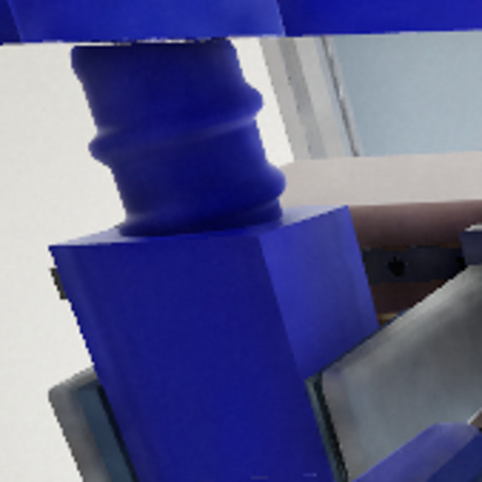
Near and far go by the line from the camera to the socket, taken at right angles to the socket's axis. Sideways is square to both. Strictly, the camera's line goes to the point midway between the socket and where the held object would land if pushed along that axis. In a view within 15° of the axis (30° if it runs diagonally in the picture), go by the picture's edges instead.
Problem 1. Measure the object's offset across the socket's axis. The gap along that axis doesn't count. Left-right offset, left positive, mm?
1.1 mm
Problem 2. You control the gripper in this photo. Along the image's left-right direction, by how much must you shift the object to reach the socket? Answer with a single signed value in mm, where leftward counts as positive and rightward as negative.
-1.1 mm
